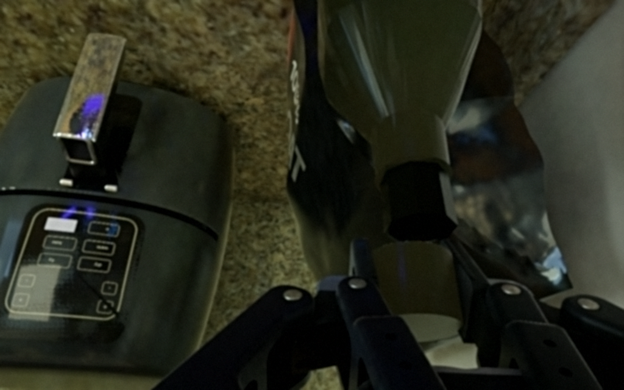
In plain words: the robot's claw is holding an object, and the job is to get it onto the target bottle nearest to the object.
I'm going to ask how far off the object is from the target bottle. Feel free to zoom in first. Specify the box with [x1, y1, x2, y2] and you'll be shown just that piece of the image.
[290, 180, 490, 380]
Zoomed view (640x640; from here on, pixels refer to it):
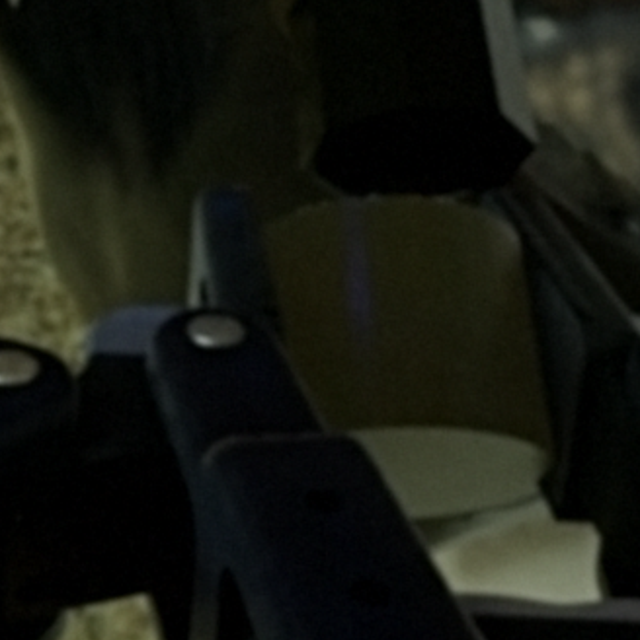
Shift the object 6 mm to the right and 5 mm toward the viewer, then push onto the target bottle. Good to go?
Not yet. Tilt the object's tail end 3.0 degrees away from the viewer, pivoting on its leading end. Then make that move, and push it straight on.
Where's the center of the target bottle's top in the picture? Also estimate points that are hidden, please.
[418, 160]
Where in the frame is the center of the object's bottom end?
[376, 256]
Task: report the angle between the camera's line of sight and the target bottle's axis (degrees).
64.2 degrees
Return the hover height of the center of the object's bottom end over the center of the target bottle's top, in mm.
9 mm
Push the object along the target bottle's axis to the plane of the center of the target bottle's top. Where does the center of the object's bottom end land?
[367, 184]
